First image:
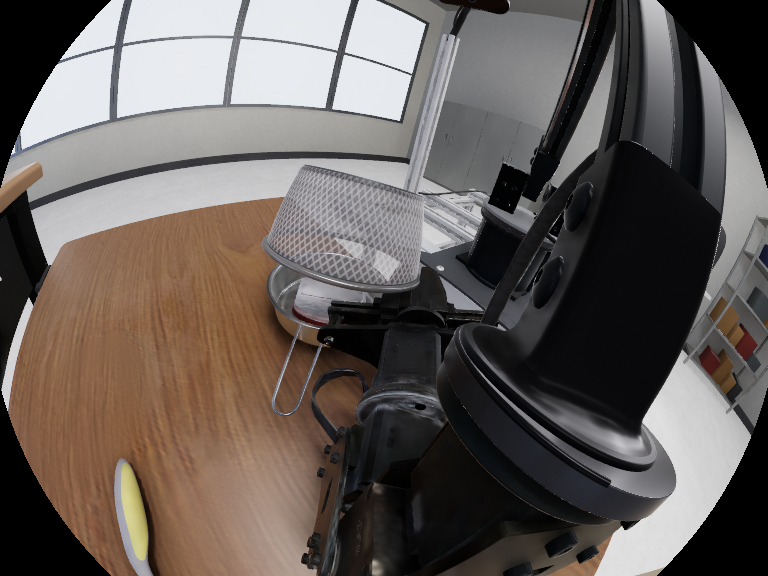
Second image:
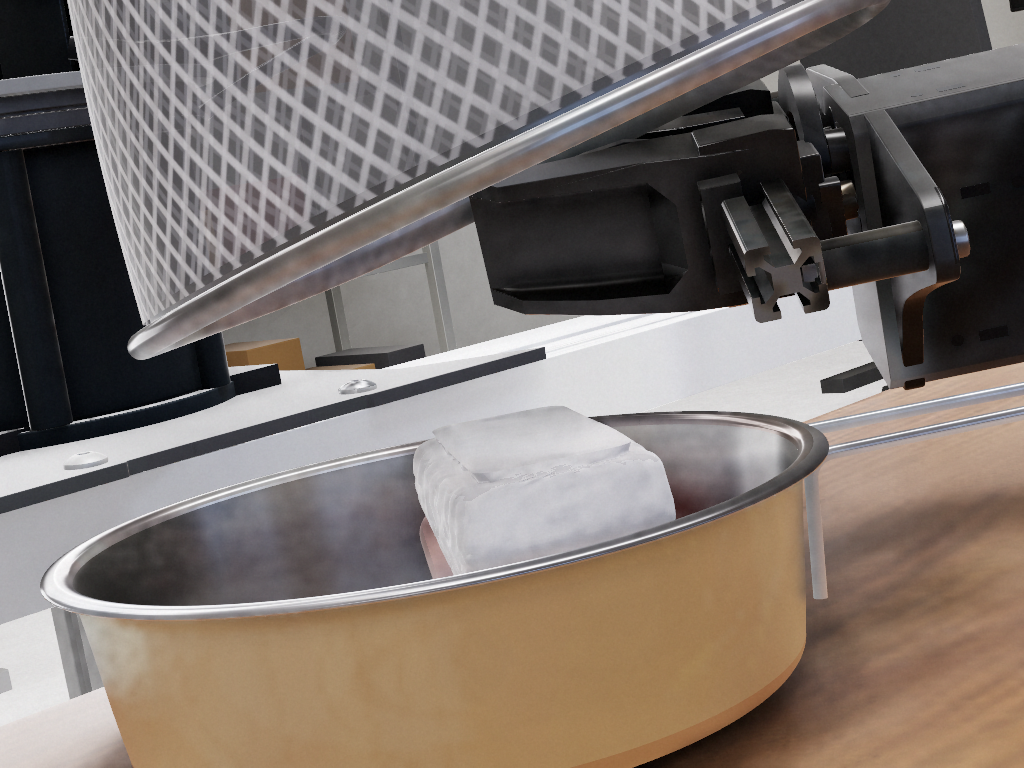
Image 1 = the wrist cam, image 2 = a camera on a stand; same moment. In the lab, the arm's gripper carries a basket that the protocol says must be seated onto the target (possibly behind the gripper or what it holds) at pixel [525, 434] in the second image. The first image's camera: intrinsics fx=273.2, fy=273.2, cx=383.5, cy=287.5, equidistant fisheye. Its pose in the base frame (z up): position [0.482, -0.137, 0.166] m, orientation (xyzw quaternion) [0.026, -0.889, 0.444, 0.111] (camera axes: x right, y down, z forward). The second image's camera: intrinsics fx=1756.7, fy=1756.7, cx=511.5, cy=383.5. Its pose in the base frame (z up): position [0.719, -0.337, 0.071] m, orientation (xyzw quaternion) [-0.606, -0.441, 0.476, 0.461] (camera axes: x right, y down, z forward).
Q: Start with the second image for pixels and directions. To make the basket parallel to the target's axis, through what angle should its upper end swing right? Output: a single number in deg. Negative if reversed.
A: 16

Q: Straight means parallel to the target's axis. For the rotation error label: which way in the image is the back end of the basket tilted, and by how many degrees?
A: Left, 16°

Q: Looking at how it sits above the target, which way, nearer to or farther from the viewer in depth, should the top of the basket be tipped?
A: Toward the viewer

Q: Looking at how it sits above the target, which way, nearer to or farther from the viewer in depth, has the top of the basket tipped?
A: Away from the viewer

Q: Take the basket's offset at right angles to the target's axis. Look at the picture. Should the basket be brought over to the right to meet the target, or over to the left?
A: left

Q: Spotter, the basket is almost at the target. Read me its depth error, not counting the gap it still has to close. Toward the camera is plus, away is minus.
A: -4.5 mm

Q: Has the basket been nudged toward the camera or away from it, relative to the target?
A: Away from it
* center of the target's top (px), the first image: (332,289)
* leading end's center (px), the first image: (342,257)
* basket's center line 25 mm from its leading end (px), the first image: (351,223)
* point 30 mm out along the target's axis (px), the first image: (337,256)
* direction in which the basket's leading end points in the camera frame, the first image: [-0.28, 0.90, 0.34]
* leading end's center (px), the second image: (512,195)
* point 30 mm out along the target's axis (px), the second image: (487,216)
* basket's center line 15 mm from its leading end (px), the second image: (464,94)
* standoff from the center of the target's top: 32.2 mm
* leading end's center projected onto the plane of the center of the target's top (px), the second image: (551,424)
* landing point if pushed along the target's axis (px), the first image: (337,293)

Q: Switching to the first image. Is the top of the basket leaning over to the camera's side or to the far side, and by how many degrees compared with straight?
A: To the far side, 15 degrees.

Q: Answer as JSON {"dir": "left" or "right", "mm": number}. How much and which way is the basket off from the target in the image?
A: {"dir": "right", "mm": 3.9}
